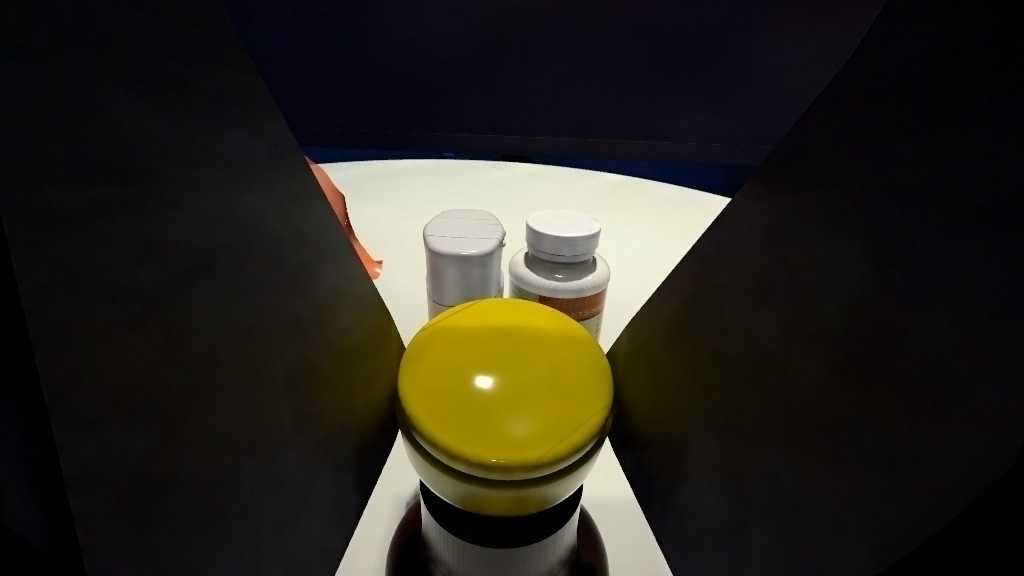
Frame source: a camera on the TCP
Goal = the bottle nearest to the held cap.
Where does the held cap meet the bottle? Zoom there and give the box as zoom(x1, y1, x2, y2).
zoom(380, 226, 730, 576)
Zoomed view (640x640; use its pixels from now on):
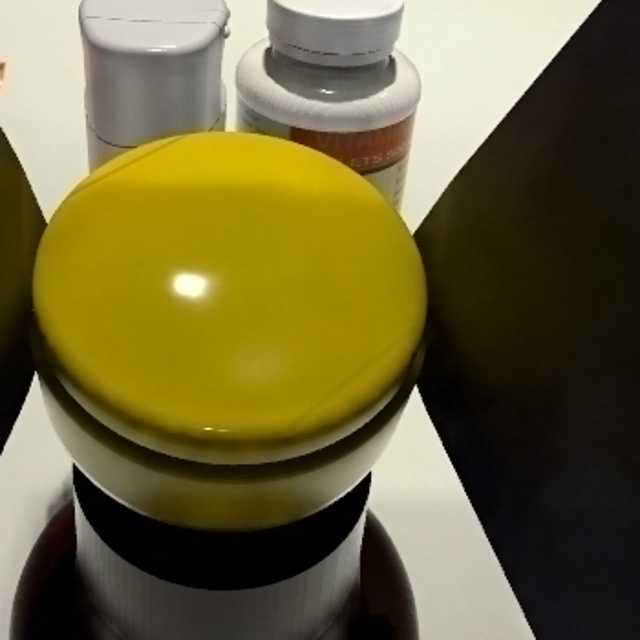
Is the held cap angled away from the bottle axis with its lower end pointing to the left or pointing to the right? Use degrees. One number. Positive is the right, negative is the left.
-1
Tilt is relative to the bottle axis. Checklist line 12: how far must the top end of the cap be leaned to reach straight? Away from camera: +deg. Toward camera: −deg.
13°
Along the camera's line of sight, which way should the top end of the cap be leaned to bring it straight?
Away from the camera
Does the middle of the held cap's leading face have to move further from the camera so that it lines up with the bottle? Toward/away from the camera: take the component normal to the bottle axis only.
no
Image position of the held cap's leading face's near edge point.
[215, 532]
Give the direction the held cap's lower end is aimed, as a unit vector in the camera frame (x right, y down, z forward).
[-0.06, 0.75, 0.66]
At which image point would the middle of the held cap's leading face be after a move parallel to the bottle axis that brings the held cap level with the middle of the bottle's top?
[222, 413]
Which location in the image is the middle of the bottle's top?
[222, 451]
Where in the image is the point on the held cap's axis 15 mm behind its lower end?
[232, 261]
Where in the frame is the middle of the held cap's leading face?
[224, 350]
